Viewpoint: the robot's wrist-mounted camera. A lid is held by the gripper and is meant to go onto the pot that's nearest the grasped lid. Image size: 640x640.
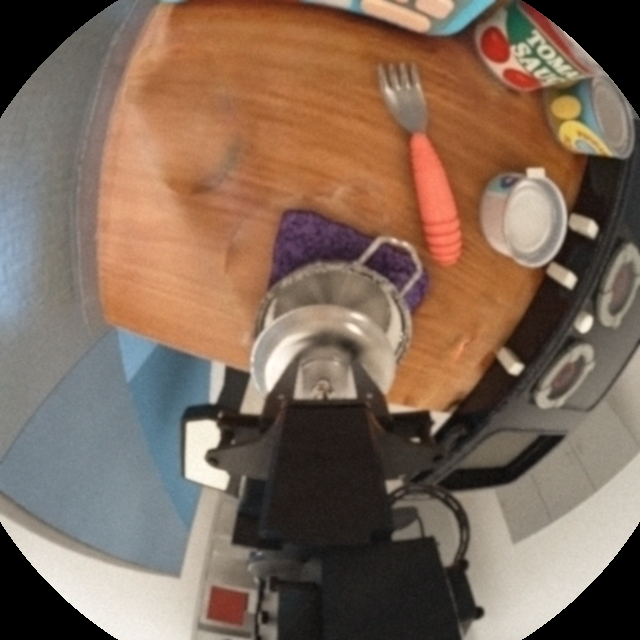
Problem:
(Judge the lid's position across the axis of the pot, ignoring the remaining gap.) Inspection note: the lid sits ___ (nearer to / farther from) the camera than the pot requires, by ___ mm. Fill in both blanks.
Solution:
Farther from, 18 mm
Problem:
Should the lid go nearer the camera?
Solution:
Yes
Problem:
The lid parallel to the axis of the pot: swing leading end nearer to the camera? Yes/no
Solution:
Yes
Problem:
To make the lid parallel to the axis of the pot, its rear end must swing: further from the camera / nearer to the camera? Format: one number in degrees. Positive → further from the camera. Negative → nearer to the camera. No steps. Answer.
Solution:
6.0
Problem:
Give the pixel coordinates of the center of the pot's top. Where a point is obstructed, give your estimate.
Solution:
[332, 340]
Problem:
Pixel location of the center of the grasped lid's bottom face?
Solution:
[322, 373]
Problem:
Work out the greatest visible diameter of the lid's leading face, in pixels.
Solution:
145
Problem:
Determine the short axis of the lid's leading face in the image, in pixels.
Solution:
119
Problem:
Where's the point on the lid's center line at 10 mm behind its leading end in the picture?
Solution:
[322, 382]
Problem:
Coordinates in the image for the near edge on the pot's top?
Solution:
[331, 262]
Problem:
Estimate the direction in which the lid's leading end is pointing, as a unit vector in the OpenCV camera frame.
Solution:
[0.01, -0.40, 0.91]
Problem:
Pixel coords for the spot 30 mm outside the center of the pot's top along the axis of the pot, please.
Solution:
[334, 371]
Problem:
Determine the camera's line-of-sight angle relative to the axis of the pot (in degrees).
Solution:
34.4
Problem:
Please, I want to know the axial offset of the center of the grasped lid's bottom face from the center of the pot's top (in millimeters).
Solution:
11
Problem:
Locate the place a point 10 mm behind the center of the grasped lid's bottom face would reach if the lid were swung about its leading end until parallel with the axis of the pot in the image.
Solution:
[322, 384]
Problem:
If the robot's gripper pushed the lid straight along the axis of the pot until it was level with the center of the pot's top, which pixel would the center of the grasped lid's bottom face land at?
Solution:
[322, 362]
